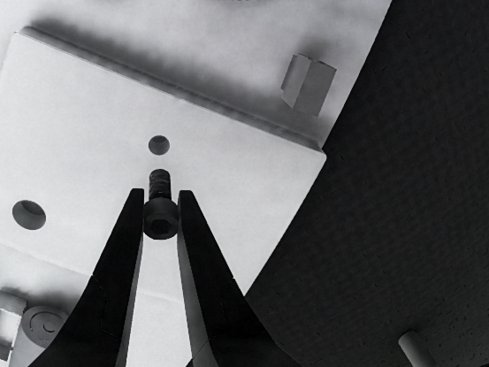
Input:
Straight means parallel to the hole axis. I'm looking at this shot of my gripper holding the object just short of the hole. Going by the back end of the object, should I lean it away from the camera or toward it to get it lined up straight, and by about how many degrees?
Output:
Toward the camera, 8°
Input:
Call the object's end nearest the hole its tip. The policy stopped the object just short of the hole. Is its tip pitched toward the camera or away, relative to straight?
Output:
Its tip is pitched toward the camera.
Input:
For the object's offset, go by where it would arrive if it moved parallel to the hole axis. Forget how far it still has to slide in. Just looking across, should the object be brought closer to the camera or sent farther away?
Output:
closer
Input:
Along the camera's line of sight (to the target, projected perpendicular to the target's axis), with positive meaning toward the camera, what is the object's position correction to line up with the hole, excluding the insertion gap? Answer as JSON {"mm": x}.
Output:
{"mm": 2.3}
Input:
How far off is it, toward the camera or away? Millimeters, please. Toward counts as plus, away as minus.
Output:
-2.3 mm
